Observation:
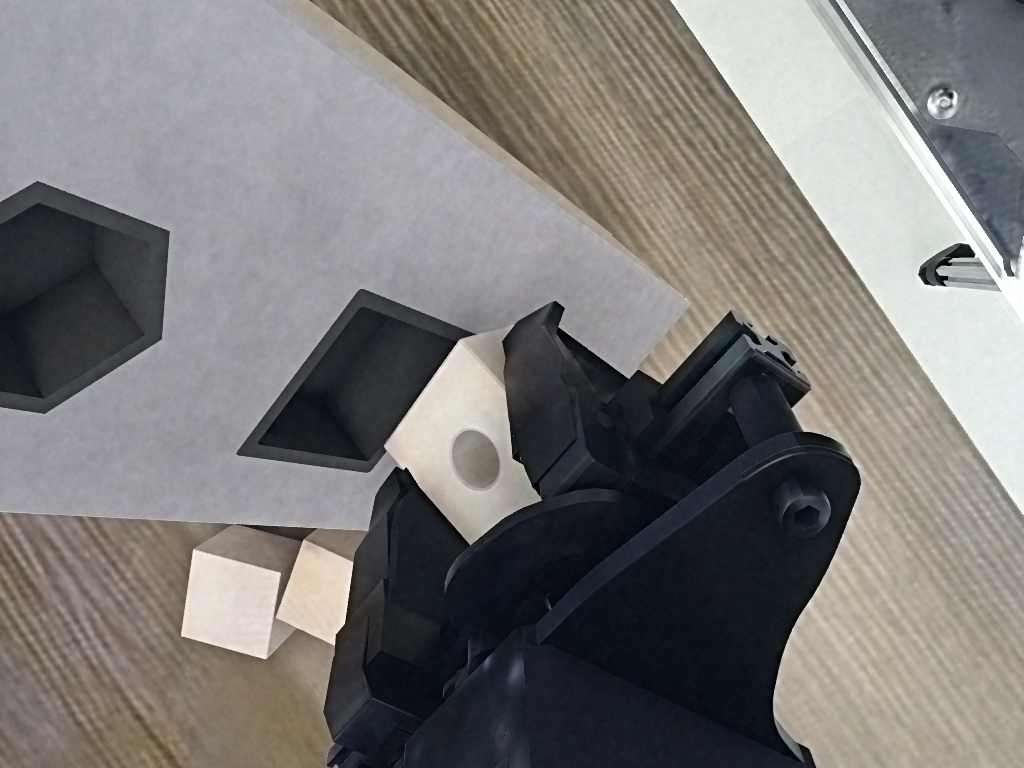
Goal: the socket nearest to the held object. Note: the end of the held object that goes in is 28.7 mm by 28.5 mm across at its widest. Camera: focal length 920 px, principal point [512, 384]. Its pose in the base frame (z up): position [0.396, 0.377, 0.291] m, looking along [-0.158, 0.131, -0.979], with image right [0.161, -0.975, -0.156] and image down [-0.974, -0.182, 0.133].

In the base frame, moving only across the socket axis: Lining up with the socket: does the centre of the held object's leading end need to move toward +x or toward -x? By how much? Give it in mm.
11.4 mm -x
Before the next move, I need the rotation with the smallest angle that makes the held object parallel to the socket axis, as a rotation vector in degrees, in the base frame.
[-9, 7, 4]
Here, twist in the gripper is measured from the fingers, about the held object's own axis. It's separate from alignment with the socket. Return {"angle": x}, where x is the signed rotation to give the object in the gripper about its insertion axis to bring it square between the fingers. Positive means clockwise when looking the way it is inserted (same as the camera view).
{"angle": 9}
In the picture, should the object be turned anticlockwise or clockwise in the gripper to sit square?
clockwise
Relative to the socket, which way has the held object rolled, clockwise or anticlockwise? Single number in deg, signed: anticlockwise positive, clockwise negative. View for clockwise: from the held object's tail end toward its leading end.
20
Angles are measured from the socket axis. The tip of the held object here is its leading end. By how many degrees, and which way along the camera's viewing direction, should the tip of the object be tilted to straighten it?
12° away from the camera
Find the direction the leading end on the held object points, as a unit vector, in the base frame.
[0.55, 0.79, -0.28]
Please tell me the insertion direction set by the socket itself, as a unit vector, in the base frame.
[0.44, 0.77, -0.46]
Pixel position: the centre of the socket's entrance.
[365, 391]
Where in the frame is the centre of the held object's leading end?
[469, 376]
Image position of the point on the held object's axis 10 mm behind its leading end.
[504, 416]
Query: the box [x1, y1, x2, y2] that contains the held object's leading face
[381, 310, 553, 446]
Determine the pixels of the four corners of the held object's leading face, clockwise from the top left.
[457, 334], [553, 310], [478, 410], [381, 446]
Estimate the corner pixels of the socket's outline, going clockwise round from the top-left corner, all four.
[361, 305], [462, 343], [368, 461], [256, 444]
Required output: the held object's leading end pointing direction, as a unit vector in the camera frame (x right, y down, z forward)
[-0.64, -0.71, 0.29]
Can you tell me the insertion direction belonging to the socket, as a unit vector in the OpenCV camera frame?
[-0.61, -0.63, 0.48]
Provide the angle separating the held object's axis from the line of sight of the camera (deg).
71
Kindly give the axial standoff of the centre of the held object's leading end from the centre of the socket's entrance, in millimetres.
11.7
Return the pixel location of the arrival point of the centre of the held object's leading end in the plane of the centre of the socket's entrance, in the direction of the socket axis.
[432, 337]
